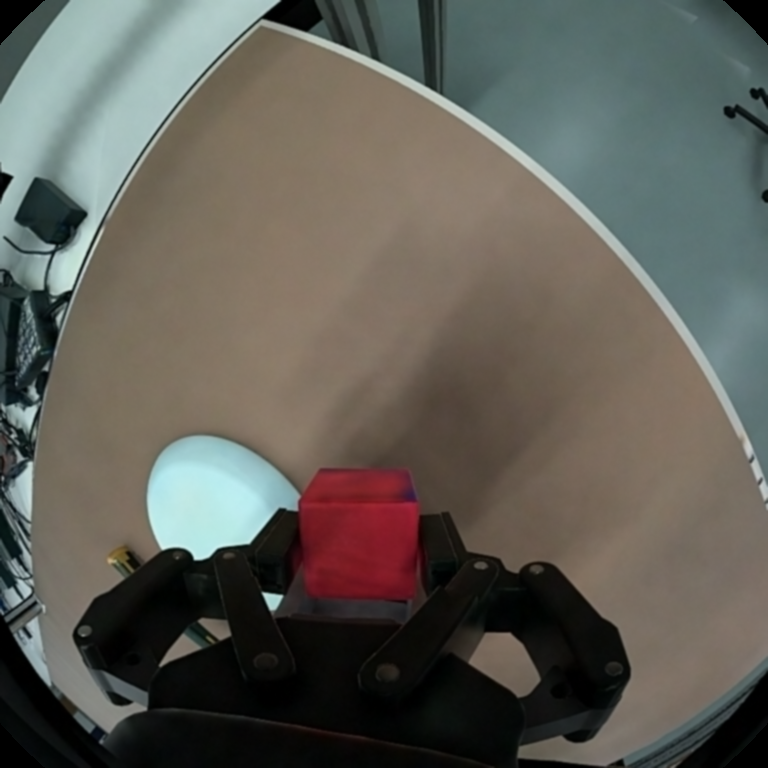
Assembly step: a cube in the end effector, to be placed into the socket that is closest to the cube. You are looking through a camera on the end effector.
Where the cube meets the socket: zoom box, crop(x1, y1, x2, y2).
crop(240, 400, 520, 680)
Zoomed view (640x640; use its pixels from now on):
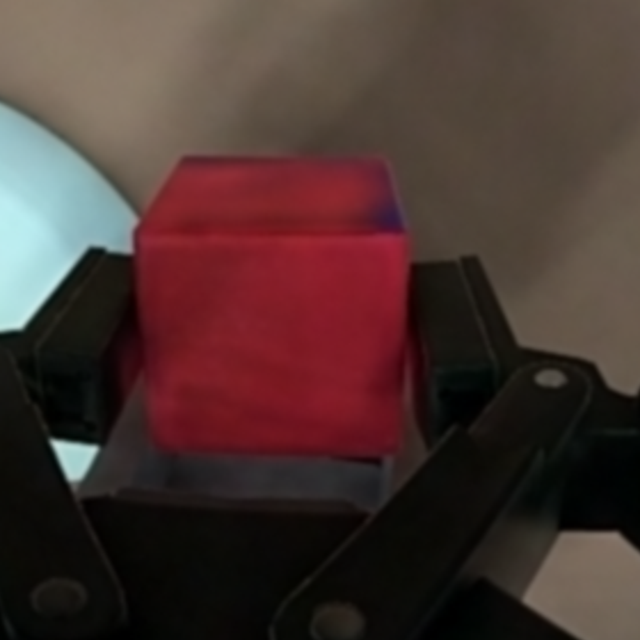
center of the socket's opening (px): (273, 447)
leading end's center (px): (281, 394)
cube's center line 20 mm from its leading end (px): (279, 317)
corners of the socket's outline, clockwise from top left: (190, 354), (398, 391), (382, 558), (120, 505)
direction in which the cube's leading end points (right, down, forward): [0.00, 1.00, 0.03]
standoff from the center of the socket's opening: 10.5 mm
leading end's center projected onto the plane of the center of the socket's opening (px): (277, 426)
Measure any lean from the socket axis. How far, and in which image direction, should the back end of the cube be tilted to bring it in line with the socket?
7° to the right
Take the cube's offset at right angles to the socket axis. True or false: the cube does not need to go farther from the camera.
True
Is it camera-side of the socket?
No.
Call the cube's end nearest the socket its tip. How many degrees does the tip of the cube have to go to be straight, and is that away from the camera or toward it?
9°, away from the camera
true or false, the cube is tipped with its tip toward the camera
true
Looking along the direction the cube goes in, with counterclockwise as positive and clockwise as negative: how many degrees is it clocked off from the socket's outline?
7°
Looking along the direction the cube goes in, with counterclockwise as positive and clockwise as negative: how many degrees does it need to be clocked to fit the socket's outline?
-7°
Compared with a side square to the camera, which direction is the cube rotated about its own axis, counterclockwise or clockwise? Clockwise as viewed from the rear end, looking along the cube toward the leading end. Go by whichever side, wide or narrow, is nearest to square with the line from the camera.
clockwise
